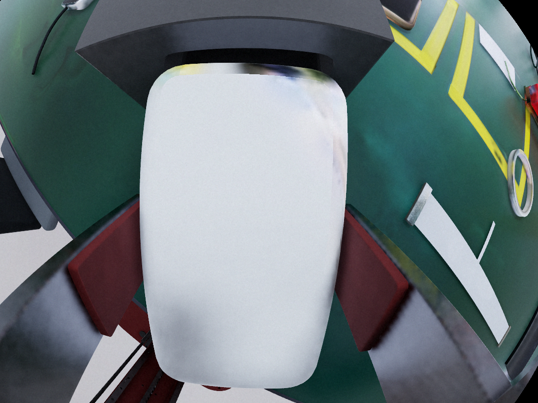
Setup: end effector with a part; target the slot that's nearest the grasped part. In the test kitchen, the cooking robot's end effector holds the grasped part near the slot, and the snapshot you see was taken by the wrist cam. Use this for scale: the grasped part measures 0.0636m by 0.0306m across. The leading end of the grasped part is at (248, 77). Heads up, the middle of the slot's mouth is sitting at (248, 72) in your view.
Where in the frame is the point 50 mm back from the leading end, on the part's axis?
(241, 218)
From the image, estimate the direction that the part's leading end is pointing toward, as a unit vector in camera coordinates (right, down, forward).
[0.05, -0.99, -0.11]
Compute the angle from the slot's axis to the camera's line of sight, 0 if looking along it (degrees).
56°
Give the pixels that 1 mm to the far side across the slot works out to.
1.3
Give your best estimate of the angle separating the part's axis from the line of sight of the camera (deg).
62°
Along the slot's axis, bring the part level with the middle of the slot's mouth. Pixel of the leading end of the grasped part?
(249, 60)
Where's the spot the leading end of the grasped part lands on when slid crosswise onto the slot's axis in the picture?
(247, 88)
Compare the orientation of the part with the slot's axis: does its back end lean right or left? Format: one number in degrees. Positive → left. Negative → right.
0
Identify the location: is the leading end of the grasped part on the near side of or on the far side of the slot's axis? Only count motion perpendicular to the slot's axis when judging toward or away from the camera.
near side
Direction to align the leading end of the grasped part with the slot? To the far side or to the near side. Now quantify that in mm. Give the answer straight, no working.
far side, 8 mm
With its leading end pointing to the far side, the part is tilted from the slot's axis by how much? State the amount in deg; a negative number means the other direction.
-4
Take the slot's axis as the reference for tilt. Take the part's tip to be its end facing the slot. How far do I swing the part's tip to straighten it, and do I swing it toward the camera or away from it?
4°, away from the camera
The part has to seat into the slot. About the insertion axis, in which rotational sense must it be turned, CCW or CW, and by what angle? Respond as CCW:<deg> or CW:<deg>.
CCW:2
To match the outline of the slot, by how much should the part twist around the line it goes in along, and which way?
Anticlockwise, 2°.
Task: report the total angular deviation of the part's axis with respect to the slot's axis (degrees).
4°
